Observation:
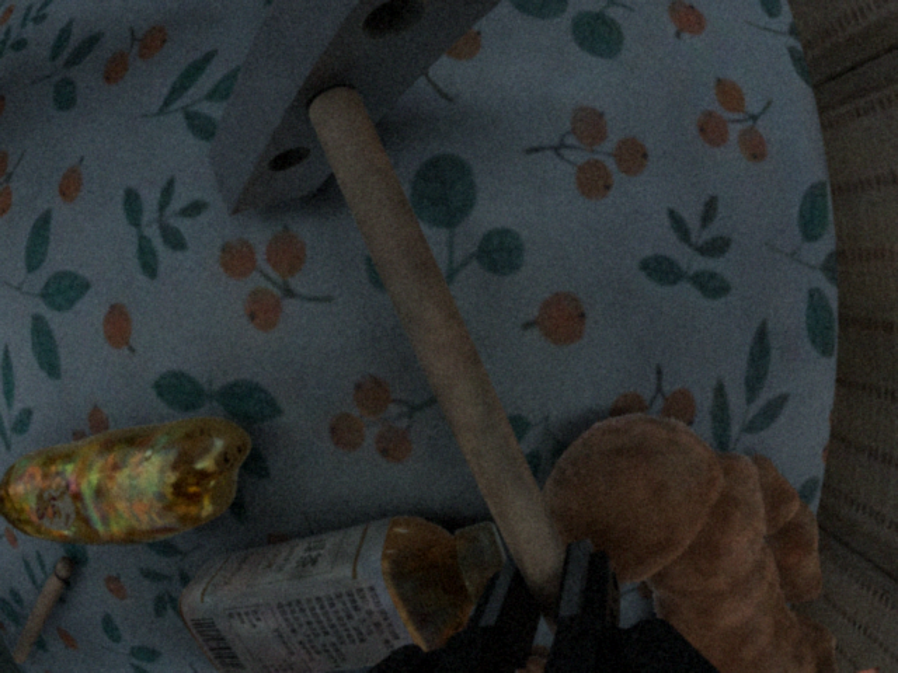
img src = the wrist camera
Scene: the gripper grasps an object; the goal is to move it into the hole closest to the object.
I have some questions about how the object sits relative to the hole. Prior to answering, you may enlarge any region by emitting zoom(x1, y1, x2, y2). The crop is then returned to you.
zoom(170, 40, 410, 280)
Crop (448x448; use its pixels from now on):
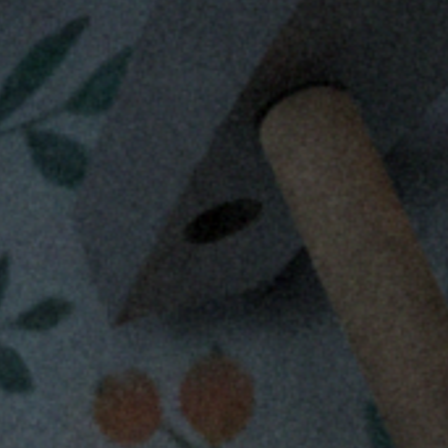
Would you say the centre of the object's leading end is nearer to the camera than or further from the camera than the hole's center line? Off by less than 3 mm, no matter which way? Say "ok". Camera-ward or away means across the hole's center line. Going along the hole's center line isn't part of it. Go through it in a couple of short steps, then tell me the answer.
Leading end at (298, 103), hole at (299, 110)
Gap along the axis ≈ 1.1 mm
Pushed straight in, it lands at (296, 98)
Its miss has a component of 13.2 px nearer to the camera
Scale that way ≈ 2.68 px/mm
Offset = 13.2 / 2.68 = 4.9 mm
So: Nearer
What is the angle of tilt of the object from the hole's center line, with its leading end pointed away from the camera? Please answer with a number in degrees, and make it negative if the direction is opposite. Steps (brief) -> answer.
If it were straight, the object would be seen about 62° from end-on
It's seen about 61° from end-on
Its back end leans 62 - 61 = 1° nearer to the camera, so its leading end points further from the camera
So: 1
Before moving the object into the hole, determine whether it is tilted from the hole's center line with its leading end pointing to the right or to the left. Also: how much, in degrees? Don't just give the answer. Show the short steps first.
Leading end at (298, 103)
50 mm back along its center line: (419, 370)
If it were straight, that would be at (417, 372)
The difference has a component of 3.2 px to the right
At about 6.63 px/mm, that's 3.2 / 6.63 = 0.5 mm
Its back end leans asin(0.5 / 50) = 1° that way, so its leading end points to the left
So: 1 deg left
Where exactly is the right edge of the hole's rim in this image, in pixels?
(348, 89)
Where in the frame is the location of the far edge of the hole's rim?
(308, 131)
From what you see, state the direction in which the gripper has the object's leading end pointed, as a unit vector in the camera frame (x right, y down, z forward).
[-0.42, -0.91, -0.07]
